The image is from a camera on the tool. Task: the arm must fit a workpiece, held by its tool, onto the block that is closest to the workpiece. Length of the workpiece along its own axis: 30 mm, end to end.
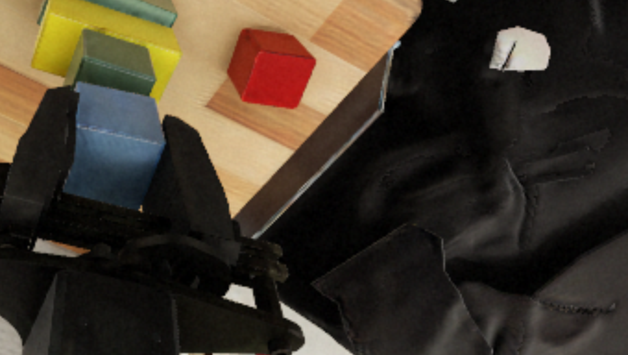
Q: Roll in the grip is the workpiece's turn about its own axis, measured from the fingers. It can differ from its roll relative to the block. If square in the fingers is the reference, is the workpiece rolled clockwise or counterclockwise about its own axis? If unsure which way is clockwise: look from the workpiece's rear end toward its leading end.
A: Counterclockwise

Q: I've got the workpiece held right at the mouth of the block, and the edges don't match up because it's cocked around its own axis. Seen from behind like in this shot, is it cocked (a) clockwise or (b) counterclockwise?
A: b

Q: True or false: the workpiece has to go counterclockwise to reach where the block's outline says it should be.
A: False.

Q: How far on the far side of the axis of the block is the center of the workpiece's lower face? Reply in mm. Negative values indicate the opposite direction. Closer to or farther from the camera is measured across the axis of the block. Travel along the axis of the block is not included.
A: 4.1

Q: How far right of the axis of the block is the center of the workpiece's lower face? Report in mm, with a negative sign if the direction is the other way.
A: -0.8
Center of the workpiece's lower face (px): (106, 121)
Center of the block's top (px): (107, 100)
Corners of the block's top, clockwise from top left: (82, 55), (158, 79), (129, 142), (58, 121)
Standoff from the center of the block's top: 8.5 mm
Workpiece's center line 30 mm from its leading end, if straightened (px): (109, 171)
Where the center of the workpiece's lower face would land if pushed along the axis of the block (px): (105, 110)
